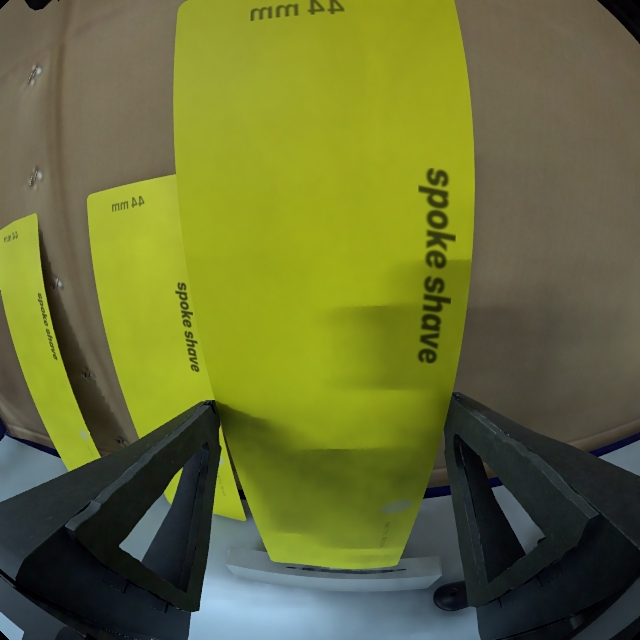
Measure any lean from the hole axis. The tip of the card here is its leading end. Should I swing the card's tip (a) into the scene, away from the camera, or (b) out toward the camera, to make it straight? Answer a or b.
a

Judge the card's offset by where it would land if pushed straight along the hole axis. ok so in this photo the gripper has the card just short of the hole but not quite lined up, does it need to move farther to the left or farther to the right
farther to the right

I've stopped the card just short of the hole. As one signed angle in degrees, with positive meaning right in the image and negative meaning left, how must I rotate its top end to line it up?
1.8°

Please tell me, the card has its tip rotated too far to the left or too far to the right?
Too far to the right.
